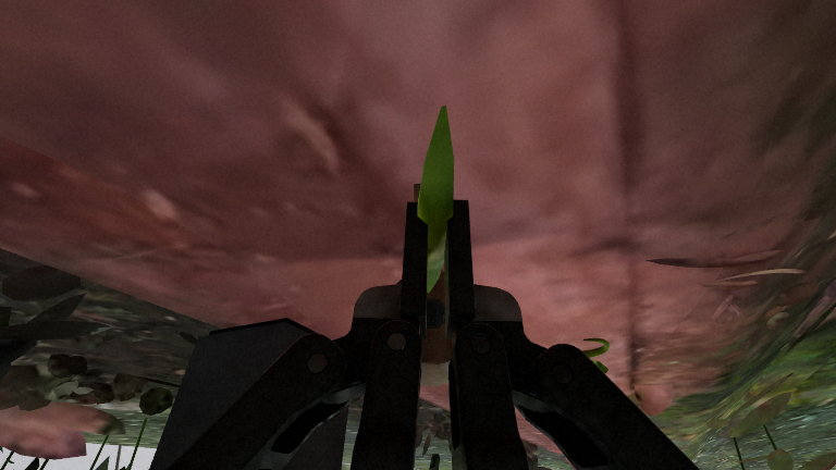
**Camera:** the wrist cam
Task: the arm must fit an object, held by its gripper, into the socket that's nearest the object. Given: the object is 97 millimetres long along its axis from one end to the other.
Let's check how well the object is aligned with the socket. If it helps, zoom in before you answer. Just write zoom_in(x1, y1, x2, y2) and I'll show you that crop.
zoom_in(370, 230, 480, 340)
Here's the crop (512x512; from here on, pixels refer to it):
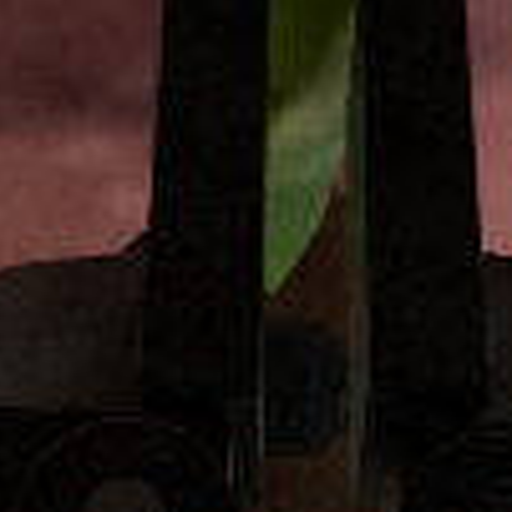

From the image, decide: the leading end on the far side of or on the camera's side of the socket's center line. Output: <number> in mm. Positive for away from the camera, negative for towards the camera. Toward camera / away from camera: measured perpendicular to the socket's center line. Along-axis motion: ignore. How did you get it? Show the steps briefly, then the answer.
Leading end at (271, 288), socket at (285, 385)
Gap along the axis ≈ 3.9 mm
Pushed straight in, it lands at (271, 305)
Its miss has a component of 79.1 px away from the camera
Scale that way ≈ 9.72 px/mm
Offset = 79.1 / 9.72 = 8.1 mm
So: +8.1
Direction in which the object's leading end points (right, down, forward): [-0.01, 0.54, 0.84]
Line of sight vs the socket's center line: 22°
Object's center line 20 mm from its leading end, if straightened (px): (274, 186)
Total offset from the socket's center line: 8.3 mm
